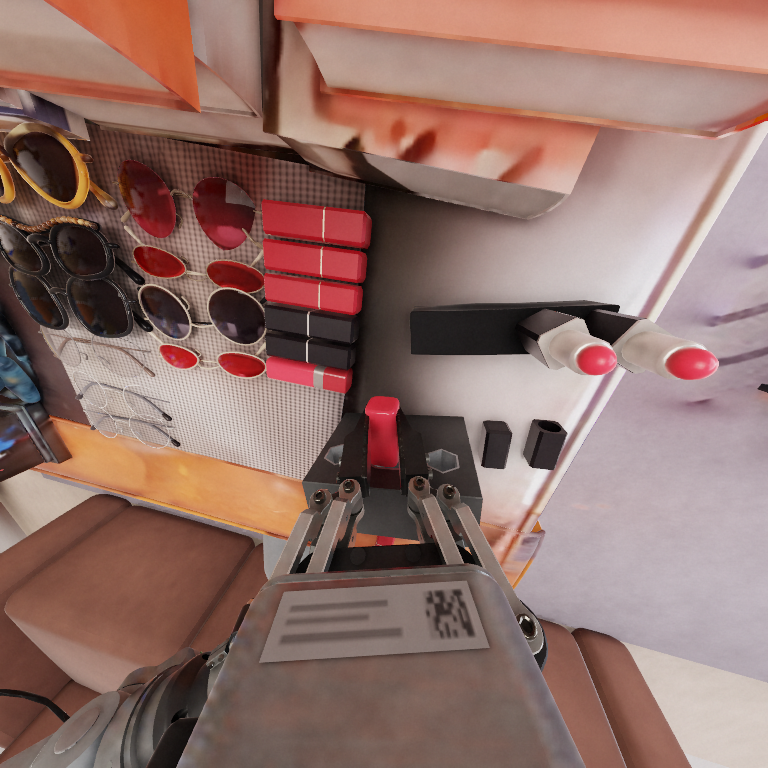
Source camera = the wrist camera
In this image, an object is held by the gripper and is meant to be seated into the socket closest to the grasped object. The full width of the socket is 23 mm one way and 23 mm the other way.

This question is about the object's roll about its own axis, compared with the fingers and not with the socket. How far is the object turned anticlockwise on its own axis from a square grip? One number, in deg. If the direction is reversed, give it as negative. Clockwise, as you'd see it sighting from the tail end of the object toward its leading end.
-14.6
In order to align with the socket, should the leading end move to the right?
Yes
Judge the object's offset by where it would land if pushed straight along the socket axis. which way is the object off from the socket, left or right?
left
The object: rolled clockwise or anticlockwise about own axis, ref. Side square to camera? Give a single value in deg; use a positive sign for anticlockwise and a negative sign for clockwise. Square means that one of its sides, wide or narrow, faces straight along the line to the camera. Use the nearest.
-15.9
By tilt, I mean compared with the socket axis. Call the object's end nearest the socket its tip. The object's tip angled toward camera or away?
away
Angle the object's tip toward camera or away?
toward
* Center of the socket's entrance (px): [389, 456]
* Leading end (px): [385, 455]
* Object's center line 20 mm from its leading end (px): [384, 434]
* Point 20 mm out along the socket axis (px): [387, 434]
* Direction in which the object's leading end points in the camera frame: [0.05, 0.89, 0.46]
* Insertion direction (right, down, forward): [0.07, 0.92, 0.39]
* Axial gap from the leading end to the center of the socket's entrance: 1.1 mm
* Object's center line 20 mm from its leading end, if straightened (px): [383, 433]
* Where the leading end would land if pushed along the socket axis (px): [385, 457]
